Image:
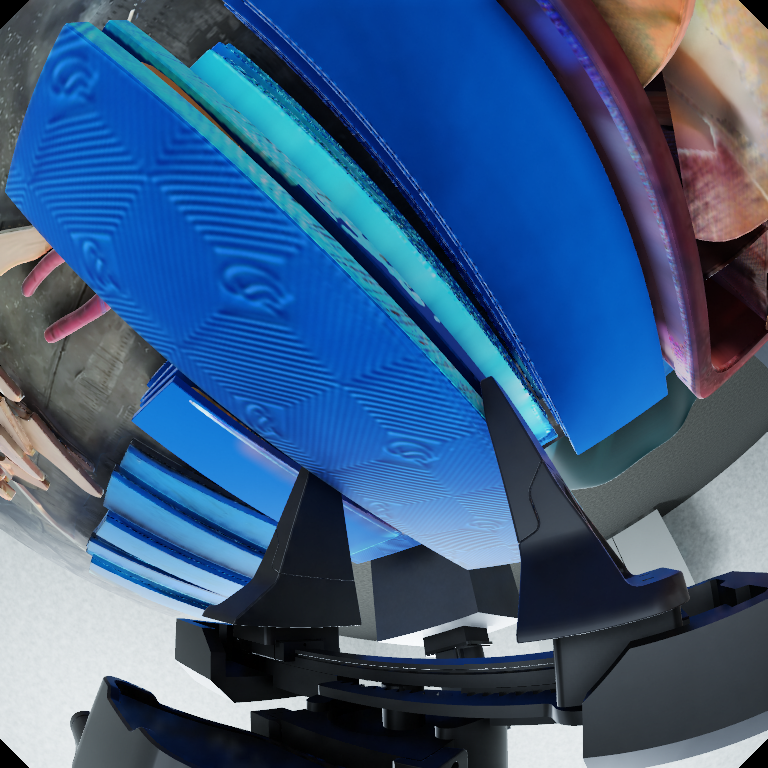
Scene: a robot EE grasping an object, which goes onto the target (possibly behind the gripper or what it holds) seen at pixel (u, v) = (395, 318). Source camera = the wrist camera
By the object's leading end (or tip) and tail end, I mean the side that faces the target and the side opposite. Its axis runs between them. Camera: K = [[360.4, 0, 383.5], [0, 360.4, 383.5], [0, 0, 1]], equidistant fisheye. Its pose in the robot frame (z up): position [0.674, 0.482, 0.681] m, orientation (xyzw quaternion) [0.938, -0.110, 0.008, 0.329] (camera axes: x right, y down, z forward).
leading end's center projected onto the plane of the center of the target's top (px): (383, 321)

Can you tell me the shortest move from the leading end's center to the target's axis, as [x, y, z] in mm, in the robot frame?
[5.8, 0.1, 0.0]
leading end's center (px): (395, 387)

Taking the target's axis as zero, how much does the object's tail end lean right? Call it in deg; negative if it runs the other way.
-13
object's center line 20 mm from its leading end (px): (390, 434)

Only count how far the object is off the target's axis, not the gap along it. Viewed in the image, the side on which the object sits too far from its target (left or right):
Left

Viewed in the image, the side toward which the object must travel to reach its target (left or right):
Right

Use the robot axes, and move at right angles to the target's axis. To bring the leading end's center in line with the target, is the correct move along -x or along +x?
+x
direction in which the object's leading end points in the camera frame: [0.11, -0.72, 0.68]

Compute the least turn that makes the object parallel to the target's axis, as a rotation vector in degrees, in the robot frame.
[-6, 13, 0]
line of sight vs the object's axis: 47°
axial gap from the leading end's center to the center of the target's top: 49 mm
